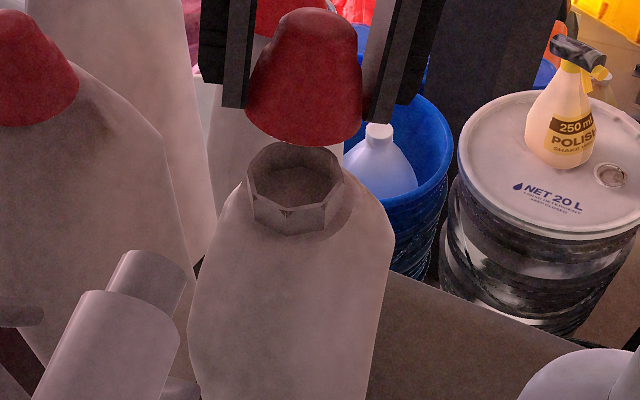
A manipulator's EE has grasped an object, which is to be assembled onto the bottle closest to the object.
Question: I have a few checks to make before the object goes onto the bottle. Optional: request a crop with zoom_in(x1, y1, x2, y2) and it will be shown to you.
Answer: zoom_in(110, 0, 450, 340)
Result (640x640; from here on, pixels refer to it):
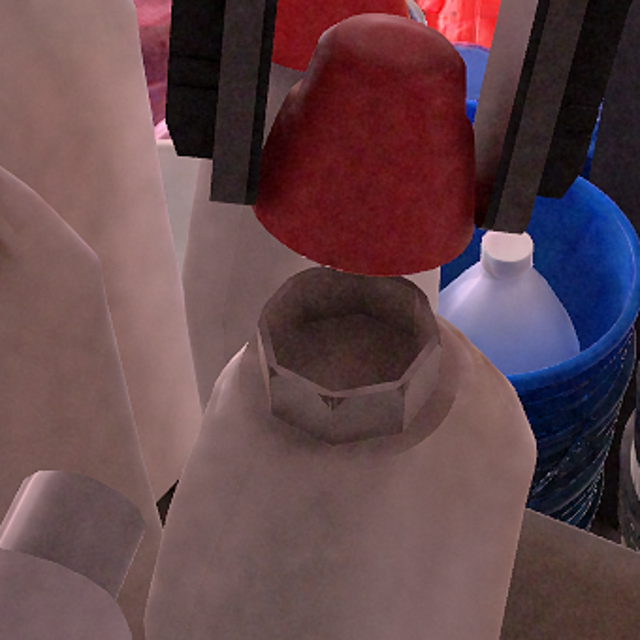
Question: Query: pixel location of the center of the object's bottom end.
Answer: (361,209)
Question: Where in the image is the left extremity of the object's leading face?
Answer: (247,193)
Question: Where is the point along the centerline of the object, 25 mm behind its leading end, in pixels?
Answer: (391,63)
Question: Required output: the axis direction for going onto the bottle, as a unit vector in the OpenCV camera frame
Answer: [-0.02, 0.64, 0.77]
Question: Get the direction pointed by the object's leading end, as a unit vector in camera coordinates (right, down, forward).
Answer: [-0.18, 0.73, 0.66]
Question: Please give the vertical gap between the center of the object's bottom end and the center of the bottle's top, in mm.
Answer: 10 mm
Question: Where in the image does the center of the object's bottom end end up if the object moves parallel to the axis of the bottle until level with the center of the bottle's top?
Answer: (361,256)
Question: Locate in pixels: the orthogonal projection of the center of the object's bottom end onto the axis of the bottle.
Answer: (347,279)
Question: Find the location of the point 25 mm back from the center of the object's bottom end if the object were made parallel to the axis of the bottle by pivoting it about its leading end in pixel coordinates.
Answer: (361,75)
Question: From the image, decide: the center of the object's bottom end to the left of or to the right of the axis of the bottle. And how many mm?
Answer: Right, 2 mm
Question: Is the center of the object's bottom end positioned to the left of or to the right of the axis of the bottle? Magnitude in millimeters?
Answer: Right, 2 mm
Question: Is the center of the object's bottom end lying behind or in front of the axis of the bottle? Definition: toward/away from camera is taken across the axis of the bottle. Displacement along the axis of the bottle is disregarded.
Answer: Behind
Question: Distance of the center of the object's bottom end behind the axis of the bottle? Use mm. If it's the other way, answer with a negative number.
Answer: 15
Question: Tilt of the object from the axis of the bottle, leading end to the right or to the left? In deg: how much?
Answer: Left, 9.7°
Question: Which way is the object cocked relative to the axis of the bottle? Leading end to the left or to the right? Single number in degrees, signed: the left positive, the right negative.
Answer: 9.7
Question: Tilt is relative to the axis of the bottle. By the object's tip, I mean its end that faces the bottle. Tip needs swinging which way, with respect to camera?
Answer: Away from the camera.
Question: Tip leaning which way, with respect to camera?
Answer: Toward the camera.
